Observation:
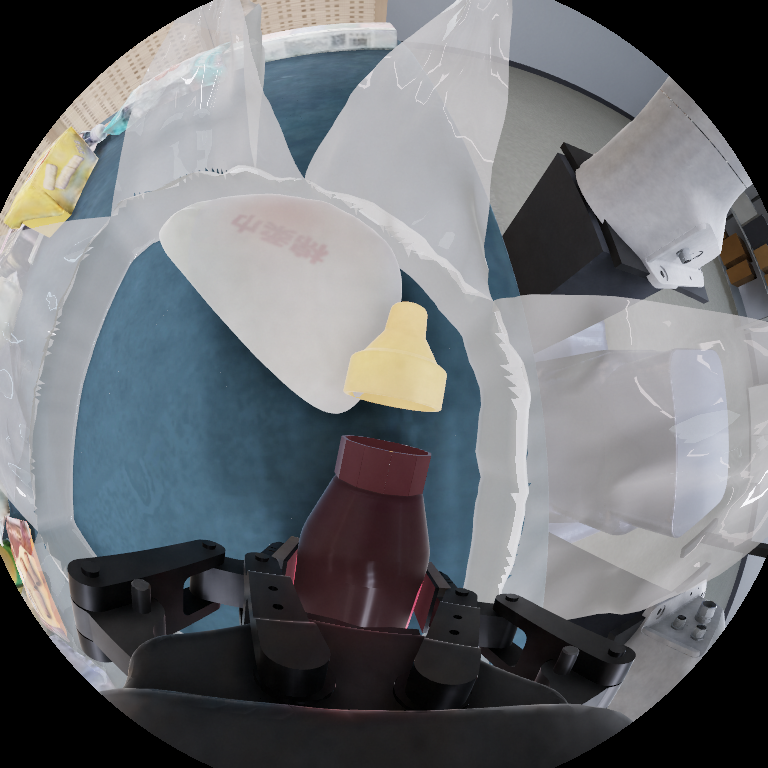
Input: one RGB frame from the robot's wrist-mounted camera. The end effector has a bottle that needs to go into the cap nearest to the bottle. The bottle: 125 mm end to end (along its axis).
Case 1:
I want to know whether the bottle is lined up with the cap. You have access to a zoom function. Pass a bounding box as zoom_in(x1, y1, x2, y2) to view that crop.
zoom_in(210, 300, 620, 710)
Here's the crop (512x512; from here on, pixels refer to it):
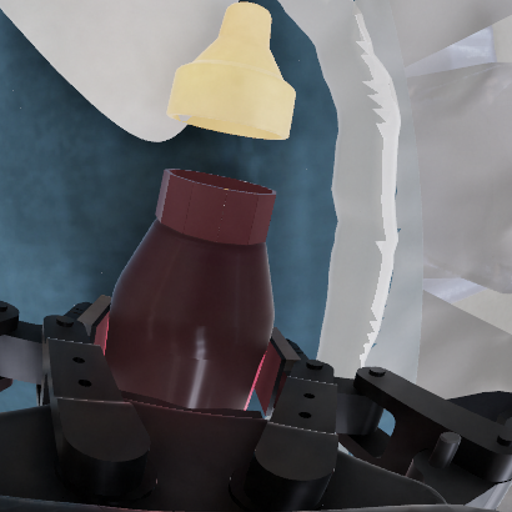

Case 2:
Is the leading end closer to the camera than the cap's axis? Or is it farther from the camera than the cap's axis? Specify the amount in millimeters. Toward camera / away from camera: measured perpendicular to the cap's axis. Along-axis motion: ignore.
Unclear from this view: probably between 20.0 mm closer and 2.0 mm closer. A closer look or another angle would help.

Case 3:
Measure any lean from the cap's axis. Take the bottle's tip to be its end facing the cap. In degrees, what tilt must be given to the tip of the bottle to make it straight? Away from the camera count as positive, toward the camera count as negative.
+3.5°

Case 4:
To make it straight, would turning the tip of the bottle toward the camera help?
No
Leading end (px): (221, 181)
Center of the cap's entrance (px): (226, 127)
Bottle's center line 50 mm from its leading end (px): (191, 317)
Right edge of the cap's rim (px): (281, 138)
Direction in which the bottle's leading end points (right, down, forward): [0.21, -0.97, 0.10]
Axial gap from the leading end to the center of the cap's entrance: 18.0 mm
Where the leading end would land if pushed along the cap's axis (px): (232, 126)
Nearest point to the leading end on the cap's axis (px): (216, 179)
